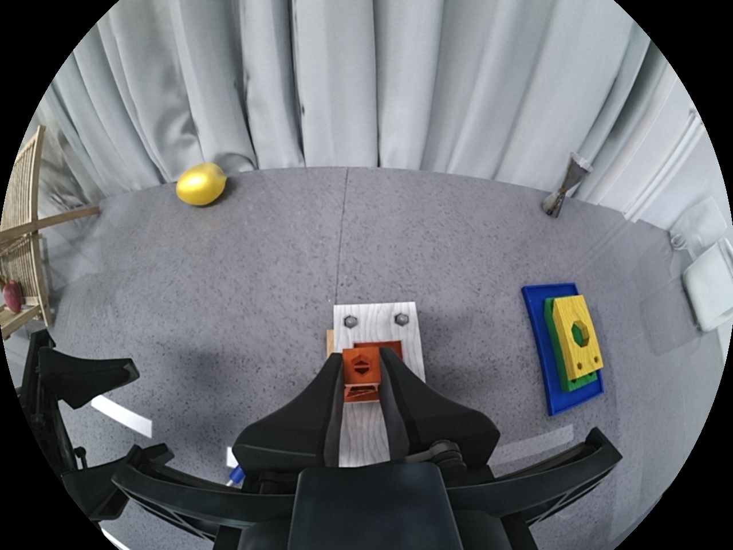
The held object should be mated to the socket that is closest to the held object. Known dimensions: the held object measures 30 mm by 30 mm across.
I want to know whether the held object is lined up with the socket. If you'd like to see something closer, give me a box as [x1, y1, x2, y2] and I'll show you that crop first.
[280, 290, 450, 460]
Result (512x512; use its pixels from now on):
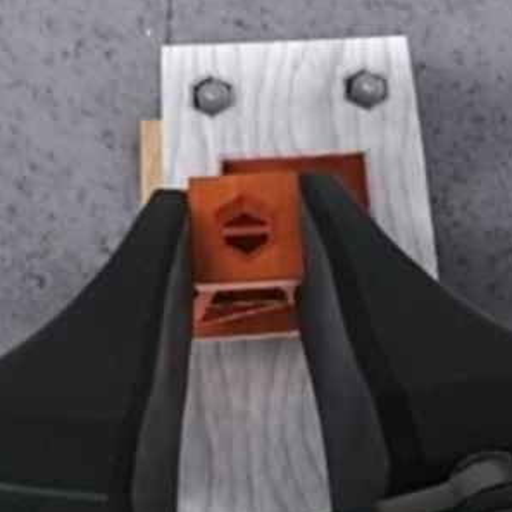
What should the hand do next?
Shift the held object 11 mm to the right and 9 mm toward the top of the picture. Then push it straight in.
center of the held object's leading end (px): (244, 265)
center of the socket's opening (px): (299, 225)
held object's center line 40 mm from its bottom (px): (245, 228)
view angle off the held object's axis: 8 degrees
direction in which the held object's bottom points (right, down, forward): [-0.02, 0.52, 0.85]
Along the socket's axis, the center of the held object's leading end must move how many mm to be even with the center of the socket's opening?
Can't tell exactly from nearly end-on: about 0 to 11 mm. A side view would help.
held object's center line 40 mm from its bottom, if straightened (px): (247, 236)
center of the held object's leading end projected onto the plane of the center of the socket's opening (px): (244, 266)
